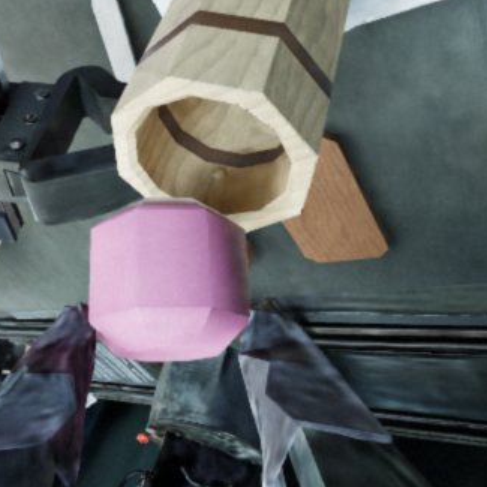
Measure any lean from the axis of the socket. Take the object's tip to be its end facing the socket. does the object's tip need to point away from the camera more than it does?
yes
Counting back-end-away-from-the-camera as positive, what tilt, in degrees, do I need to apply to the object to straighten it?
-10 degrees
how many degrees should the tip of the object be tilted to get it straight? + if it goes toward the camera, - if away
-10°
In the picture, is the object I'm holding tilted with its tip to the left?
Yes
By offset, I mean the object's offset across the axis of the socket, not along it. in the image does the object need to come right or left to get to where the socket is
right
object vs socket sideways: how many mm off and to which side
4.3 mm, left
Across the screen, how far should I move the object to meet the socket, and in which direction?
4.3 mm to the right
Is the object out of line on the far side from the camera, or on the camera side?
On the camera side, 2.7 mm.
